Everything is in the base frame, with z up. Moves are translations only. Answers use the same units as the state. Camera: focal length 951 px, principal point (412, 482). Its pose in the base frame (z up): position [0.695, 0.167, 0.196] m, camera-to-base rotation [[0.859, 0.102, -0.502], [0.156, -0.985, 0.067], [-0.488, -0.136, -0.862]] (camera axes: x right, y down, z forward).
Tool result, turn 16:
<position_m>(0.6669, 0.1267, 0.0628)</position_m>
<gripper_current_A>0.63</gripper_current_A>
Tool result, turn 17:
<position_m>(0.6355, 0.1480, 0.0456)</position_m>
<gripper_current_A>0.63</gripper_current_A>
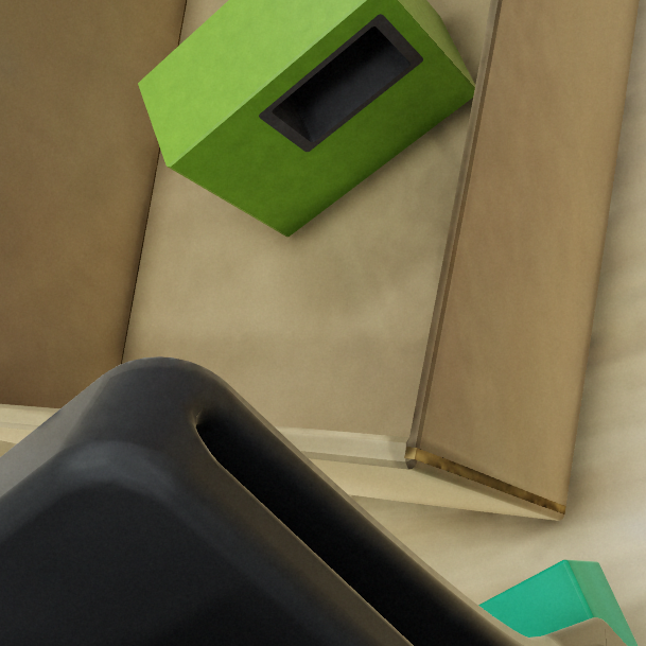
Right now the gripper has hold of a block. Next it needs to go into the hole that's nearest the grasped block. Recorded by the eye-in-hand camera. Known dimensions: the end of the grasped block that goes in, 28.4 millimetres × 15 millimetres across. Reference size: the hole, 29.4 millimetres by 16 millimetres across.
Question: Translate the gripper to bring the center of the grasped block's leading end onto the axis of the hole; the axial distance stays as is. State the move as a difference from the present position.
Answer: (0.0056, 0.0038, -0.0058)
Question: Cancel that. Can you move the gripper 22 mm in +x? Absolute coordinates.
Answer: (0.6575, 0.1480, 0.0456)
